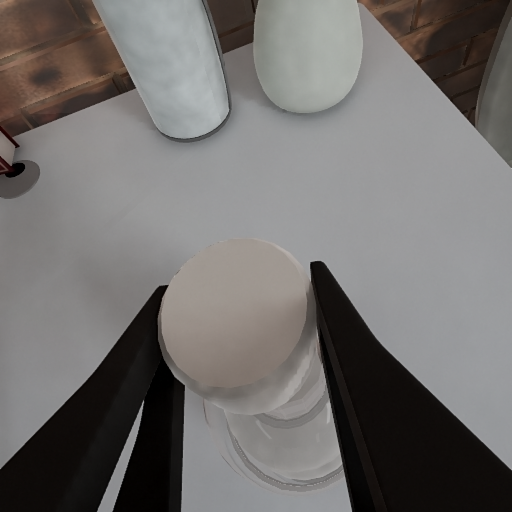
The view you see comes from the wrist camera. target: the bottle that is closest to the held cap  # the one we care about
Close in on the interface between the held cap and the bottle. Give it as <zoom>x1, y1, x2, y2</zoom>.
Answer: <zoom>140, 250, 370, 480</zoom>
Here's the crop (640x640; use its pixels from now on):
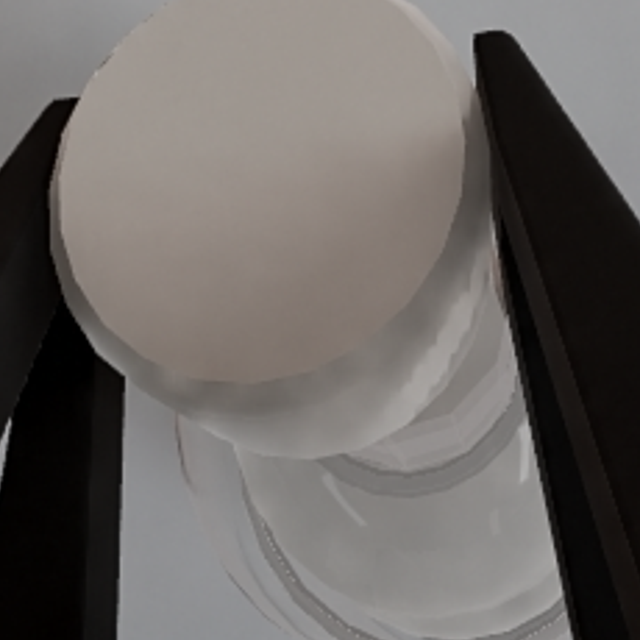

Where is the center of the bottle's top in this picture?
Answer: (383, 299)

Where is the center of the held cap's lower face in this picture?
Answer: (311, 258)

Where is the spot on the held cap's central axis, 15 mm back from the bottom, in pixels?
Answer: (287, 215)

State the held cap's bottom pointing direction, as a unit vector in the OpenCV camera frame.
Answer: [0.14, 0.44, 0.89]

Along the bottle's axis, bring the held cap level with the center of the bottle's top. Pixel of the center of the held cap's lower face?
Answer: (343, 309)

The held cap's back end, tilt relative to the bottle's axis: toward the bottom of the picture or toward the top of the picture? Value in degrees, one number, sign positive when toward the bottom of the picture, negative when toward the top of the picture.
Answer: 0.8

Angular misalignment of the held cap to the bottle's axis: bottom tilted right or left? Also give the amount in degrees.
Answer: left, 1.0 degrees

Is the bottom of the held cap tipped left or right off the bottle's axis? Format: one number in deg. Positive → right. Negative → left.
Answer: -1.0

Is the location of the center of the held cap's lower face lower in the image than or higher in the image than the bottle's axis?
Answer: lower

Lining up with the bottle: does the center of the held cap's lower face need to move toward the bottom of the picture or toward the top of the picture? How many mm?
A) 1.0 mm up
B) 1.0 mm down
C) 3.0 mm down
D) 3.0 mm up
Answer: A

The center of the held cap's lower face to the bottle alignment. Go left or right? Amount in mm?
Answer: right, 4.8 mm

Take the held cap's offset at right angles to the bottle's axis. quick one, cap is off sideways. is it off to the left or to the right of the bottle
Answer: to the left
